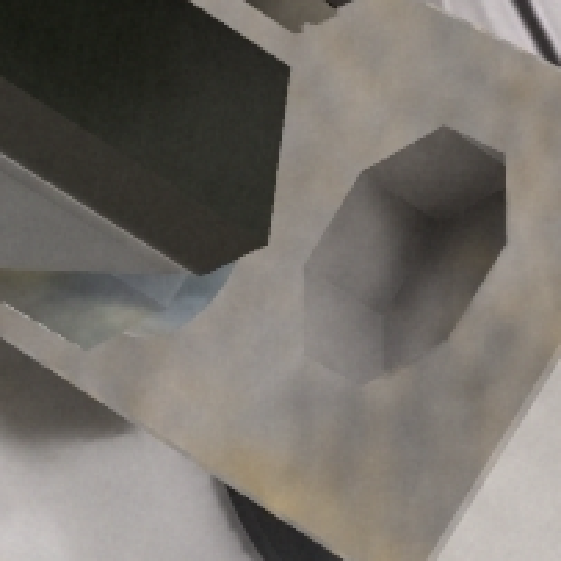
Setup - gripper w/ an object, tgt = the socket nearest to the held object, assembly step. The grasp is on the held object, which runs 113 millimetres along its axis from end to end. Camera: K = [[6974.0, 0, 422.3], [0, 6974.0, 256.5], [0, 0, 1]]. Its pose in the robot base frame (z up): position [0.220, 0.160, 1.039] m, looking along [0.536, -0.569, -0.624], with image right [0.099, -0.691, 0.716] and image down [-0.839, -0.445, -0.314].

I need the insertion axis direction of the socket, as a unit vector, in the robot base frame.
[0.00, -1.00, 0.00]
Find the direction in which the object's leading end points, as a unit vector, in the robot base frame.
[0.01, -1.00, 0.00]
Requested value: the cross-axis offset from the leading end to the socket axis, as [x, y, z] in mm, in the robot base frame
[0.6, 0.0, 20.7]
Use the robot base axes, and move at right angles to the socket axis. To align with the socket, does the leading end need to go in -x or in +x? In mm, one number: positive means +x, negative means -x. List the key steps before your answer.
Move down in the image ≈ -13.7 mm, along [-0.77, 0.00, -0.64]
Move away from the camera ≈ -15.5 mm, along [0.64, 0.00, -0.77]
x: -13.7 × -0.77 + -15.5 × 0.64 = 0.6 mm
=> 0.6
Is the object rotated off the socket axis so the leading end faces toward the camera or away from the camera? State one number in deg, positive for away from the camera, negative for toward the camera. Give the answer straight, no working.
1
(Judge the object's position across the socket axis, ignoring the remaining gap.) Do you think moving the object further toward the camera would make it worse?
No
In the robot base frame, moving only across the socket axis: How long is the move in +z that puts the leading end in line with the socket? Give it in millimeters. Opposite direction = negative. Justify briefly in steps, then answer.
Move down in the image ≈ -13.7 mm, along [-0.77, 0.00, -0.64]
Move away from the camera ≈ -15.5 mm, along [0.64, 0.00, -0.77]
z: -13.7 × -0.64 + -15.5 × -0.77 = 20.7 mm
=> 20.7
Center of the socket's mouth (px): [403, 254]
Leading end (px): [178, 255]
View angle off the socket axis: 55 deg
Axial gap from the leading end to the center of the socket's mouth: 15.4 mm
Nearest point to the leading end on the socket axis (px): [307, 193]
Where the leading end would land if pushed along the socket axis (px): [274, 315]
